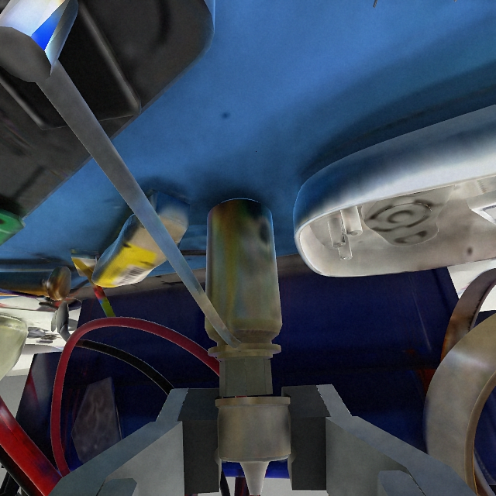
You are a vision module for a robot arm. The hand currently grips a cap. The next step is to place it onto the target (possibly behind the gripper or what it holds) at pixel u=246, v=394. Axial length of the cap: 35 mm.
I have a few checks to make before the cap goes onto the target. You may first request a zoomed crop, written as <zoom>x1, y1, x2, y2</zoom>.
<zoom>160, 316, 340, 496</zoom>
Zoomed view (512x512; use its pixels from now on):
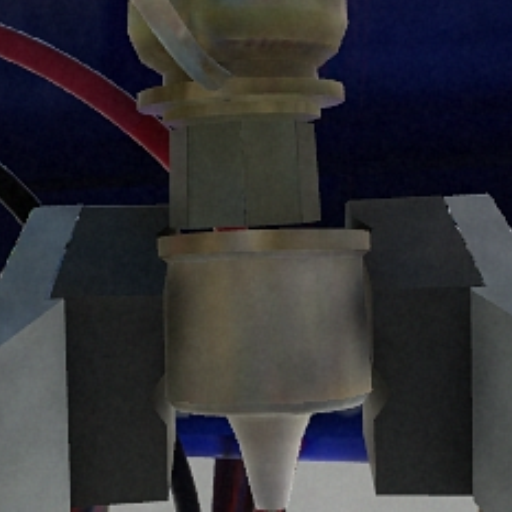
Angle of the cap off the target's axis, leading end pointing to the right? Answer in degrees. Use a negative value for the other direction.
1
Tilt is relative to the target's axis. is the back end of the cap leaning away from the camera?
no
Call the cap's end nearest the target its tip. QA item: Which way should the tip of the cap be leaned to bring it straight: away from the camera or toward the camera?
The tip should be leaned 5° toward the camera.
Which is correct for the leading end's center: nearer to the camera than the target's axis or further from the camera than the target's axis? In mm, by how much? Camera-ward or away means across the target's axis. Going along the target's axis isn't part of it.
Unclear from this view: probably between 5.0 mm nearer and 21.0 mm further. I'd look again from closer, or from another side.
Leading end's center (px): x=263, y=236
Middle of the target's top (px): x=245, y=224
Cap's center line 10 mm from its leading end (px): x=267, y=367
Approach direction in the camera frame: [-0.04, -0.90, 0.44]
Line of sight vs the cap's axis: 87°
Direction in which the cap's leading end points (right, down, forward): [-0.03, -0.86, 0.52]
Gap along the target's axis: 1.1 mm
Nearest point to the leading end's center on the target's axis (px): x=246, y=238
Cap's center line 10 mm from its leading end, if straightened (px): x=269, y=365
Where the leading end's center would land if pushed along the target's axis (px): x=262, y=222
